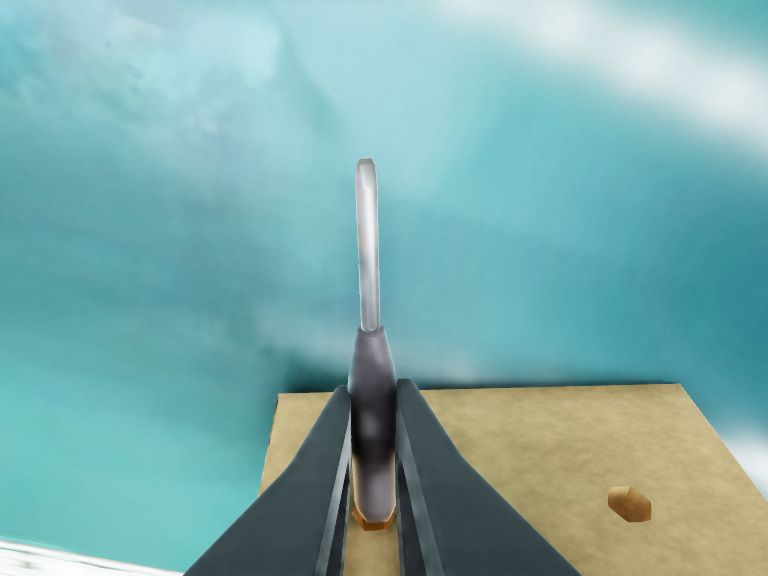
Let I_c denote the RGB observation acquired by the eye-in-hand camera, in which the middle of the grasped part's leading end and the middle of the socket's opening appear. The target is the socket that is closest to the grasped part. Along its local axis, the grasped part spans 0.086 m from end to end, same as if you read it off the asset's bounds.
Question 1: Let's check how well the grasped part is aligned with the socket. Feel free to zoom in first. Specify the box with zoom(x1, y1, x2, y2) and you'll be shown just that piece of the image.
zoom(300, 406, 470, 576)
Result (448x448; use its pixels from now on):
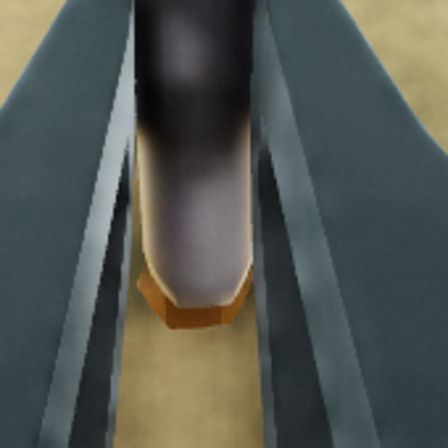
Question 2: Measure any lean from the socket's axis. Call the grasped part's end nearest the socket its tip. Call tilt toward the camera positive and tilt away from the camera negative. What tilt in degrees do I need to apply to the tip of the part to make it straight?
-3.7°
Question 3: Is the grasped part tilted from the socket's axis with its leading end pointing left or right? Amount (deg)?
Right, 0.4°
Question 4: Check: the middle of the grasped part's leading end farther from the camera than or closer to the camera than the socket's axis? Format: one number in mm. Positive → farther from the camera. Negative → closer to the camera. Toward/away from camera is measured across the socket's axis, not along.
-0.1
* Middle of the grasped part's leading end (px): [201, 275]
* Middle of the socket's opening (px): [195, 278]
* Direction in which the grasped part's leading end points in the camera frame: [0.01, 0.88, 0.48]
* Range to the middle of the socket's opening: 13.8 cm
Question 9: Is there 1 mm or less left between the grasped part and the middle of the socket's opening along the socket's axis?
Yes
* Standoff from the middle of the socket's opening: 0.6 mm
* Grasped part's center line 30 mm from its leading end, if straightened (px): [197, 46]
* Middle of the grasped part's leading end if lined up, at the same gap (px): [195, 274]
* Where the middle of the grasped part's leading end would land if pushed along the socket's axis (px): [201, 279]
